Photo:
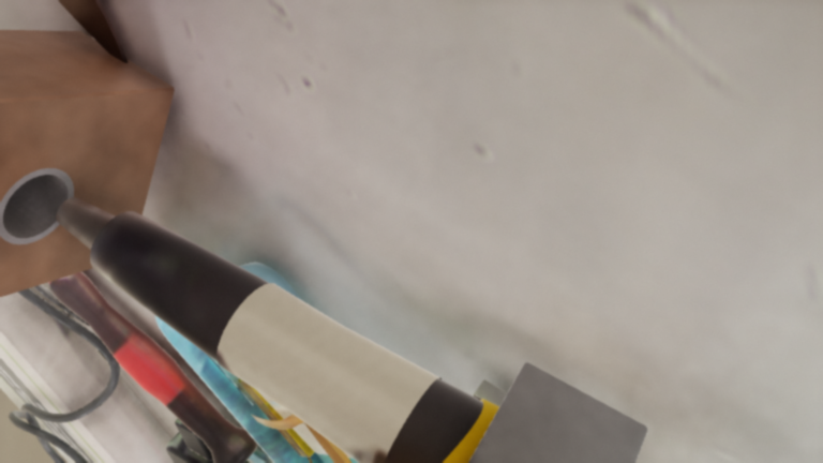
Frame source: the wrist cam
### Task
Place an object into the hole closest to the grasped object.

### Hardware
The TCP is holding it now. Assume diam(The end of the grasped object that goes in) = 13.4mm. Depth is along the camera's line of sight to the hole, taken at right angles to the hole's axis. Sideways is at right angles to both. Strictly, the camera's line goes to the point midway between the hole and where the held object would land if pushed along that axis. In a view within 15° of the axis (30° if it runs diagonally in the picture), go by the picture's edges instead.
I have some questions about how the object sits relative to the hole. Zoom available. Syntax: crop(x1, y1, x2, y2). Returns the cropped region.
crop(0, 40, 330, 370)
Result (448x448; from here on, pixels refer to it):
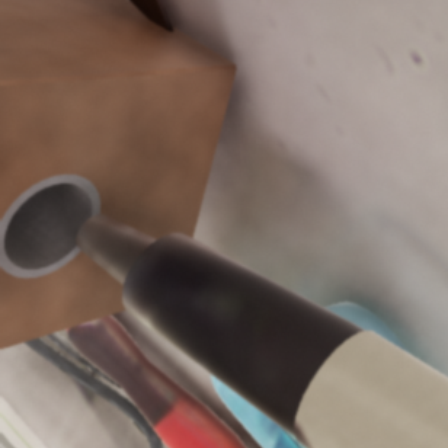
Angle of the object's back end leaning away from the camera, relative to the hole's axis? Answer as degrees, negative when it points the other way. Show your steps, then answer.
If it were straight, the object would be seen about 51° from end-on
It's seen about 53° from end-on
Its back end leans 53 - 51 = 2° further from the camera, so its leading end points nearer to the camera
=> 2
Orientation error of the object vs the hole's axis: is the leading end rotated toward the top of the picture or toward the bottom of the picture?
down
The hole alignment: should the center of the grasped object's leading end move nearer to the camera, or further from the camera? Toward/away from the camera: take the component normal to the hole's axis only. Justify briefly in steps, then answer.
Leading end at (93, 232), hole at (49, 226)
Gap along the axis ≈ 4.8 mm
Pushed straight in, it lands at (71, 216)
Its miss has a component of 9.4 px further from the camera
Scale that way ≈ 4.81 px/mm
Offset = 9.4 / 4.81 = 2.0 mm
=> nearer
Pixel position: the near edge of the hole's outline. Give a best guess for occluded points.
(20, 206)
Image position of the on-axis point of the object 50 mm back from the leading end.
(368, 406)
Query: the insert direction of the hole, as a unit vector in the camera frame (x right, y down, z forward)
[-0.82, -0.49, 0.30]
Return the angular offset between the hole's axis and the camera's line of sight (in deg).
50°
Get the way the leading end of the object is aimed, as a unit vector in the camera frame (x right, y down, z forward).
[-0.84, -0.46, 0.27]
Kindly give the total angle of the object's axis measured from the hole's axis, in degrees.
3°
